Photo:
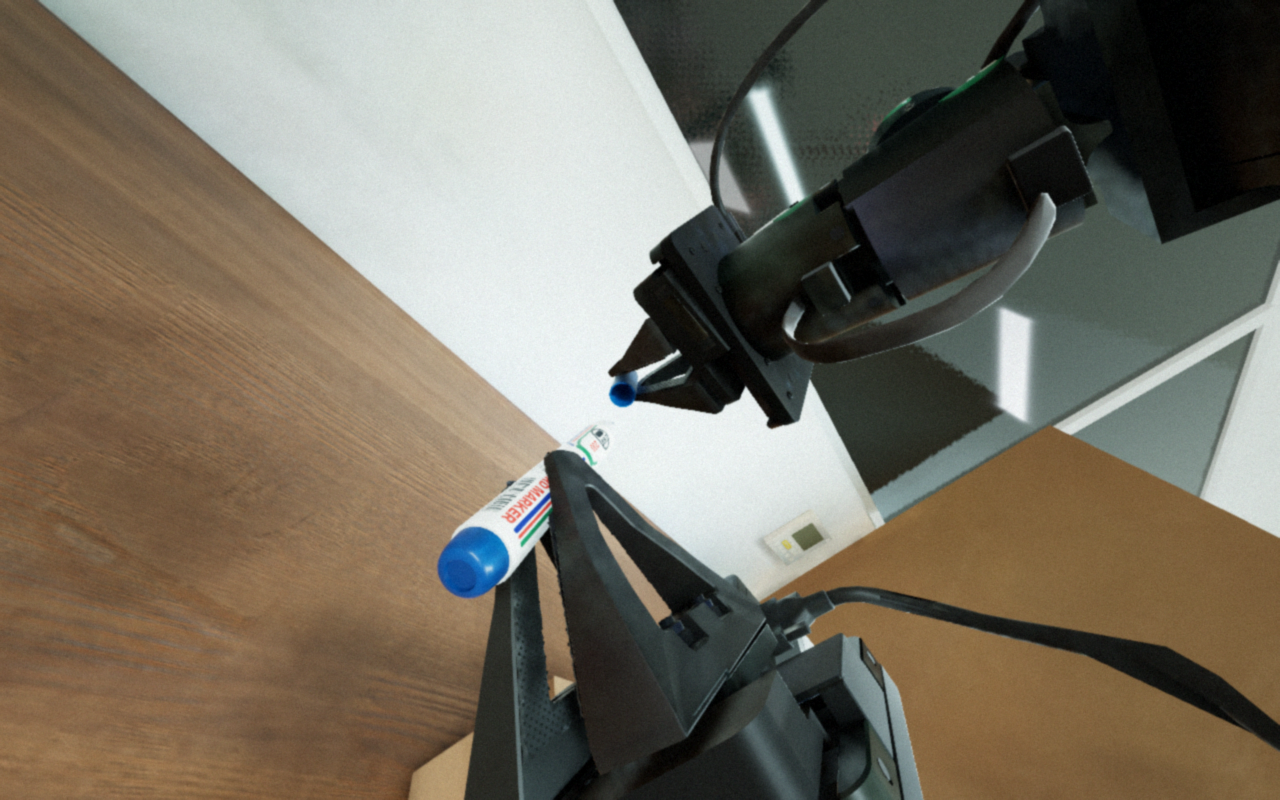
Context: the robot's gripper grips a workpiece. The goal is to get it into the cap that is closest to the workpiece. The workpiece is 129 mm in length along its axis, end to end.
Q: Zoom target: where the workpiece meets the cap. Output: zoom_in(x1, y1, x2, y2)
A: zoom_in(580, 360, 690, 470)
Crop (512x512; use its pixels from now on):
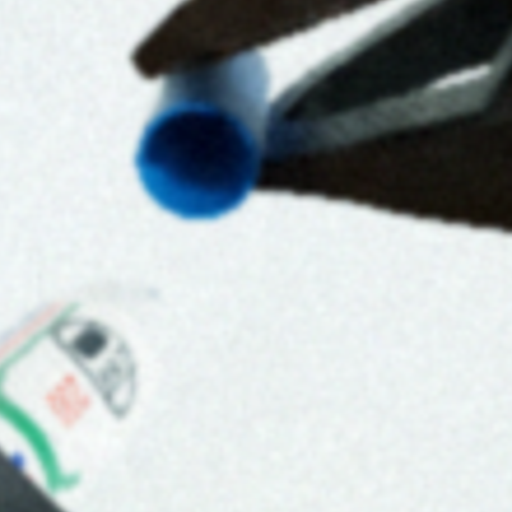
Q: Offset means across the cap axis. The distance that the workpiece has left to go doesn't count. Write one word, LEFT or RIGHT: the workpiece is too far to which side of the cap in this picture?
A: LEFT
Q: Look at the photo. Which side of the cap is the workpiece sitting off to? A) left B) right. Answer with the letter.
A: A
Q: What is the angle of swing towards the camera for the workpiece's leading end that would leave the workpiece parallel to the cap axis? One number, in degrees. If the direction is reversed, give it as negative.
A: 5
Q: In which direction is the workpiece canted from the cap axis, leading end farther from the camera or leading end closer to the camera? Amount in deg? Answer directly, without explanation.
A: 5° farther
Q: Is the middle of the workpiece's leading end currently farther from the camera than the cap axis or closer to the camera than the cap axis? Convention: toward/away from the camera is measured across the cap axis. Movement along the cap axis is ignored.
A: Farther
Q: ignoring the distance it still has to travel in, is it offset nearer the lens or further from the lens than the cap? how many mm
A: further from the lens, 8.0 mm
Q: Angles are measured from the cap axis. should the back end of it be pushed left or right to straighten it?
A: right
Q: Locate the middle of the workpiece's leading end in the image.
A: (151, 298)
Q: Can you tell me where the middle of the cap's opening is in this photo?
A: (197, 162)
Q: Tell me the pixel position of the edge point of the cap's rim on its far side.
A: (183, 212)
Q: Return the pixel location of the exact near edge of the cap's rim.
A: (211, 112)
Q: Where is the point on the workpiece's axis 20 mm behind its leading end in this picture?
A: (102, 346)
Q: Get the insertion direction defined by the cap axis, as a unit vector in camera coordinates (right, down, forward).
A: [0.05, -0.32, 0.94]
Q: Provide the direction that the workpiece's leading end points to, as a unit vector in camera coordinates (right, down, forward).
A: [0.18, -0.19, 0.97]
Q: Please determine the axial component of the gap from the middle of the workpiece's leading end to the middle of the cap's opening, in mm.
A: 25.7
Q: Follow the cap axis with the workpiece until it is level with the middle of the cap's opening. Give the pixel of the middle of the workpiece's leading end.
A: (173, 219)
